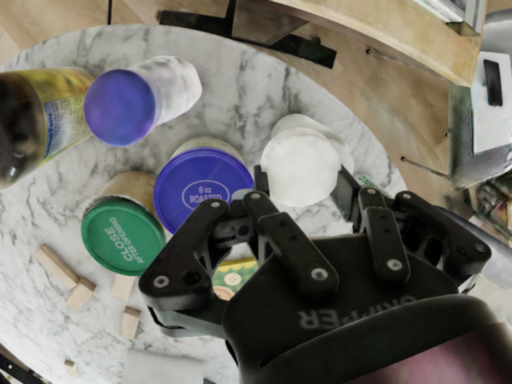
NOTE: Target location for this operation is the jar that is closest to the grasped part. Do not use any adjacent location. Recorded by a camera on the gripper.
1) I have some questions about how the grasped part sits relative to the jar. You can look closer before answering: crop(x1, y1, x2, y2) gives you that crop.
crop(140, 50, 380, 290)
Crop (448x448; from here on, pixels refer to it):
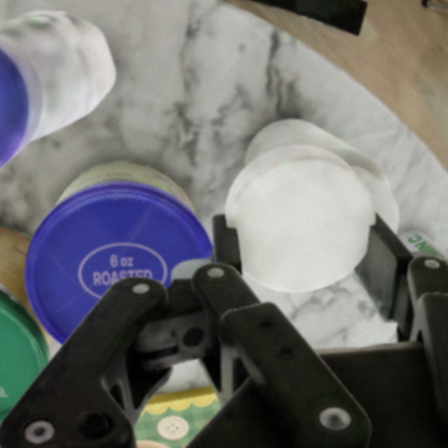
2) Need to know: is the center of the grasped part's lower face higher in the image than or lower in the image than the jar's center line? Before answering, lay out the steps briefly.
Leading end at [296, 212], jar at [350, 225]
Gap along the axis ≈ 12.8 mm
Pushed straight on, it lands at [286, 200]
Its miss has a component of 26.6 px toward the top of the picture
Scale that way ≈ 2.58 px/mm
Offset = 26.6 / 2.58 = 10.3 mm
Final answer: Higher
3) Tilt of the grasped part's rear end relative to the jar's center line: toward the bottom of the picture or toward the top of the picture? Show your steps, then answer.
Leading end at [296, 212]
10 mm back along its center line: [301, 224]
If it were straight, that would be at [304, 222]
The difference has a component of 1.9 px toward the bottom of the picture
At about 2.98 px/mm, that's 1.9 / 2.98 = 0.6 mm
Its rear end leans asin(0.6 / 10) = 3° that way, so its leading end points toward the top of the picture
Final answer: Down
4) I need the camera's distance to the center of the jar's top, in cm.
18.9 cm
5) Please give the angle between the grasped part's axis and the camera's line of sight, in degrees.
25
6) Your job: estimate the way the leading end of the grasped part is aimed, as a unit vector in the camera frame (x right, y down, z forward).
[-0.04, -0.48, 0.87]
